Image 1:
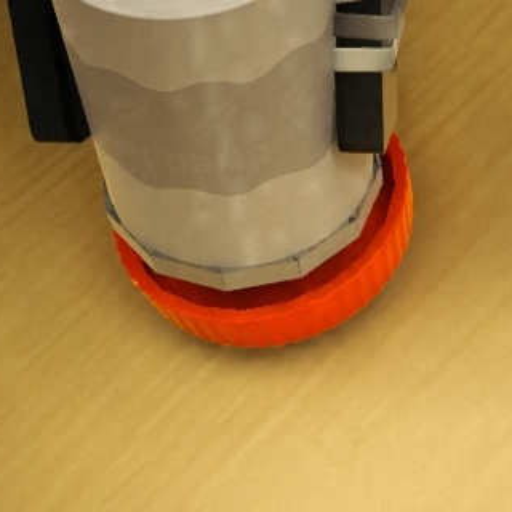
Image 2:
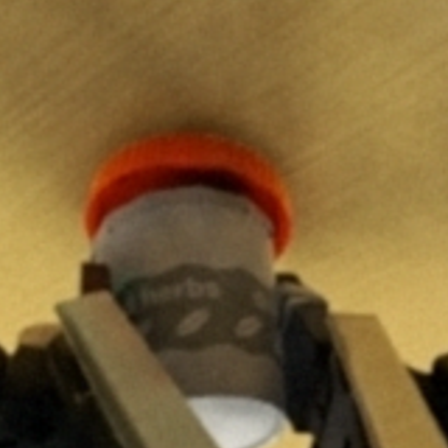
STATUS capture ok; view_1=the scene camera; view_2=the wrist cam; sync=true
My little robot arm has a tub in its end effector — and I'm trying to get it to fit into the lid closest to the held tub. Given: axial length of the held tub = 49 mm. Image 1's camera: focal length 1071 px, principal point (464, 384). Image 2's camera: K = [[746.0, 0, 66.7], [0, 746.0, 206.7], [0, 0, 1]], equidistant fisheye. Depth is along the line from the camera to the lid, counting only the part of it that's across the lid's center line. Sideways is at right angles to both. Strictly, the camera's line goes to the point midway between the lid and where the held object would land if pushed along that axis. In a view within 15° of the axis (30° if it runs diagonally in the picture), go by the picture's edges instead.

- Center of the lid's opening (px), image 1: (259, 192)
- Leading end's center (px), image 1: (245, 178)
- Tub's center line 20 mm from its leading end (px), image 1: (224, 90)
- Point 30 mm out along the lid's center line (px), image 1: (200, 65)
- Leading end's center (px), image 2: (183, 249)
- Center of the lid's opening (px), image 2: (187, 232)
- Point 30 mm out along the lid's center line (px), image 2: (181, 337)
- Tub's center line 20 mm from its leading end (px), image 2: (190, 317)
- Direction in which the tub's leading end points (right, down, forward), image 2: [0.01, -0.75, 0.66]
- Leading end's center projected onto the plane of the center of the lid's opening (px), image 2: (184, 233)
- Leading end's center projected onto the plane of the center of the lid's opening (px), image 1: (254, 196)
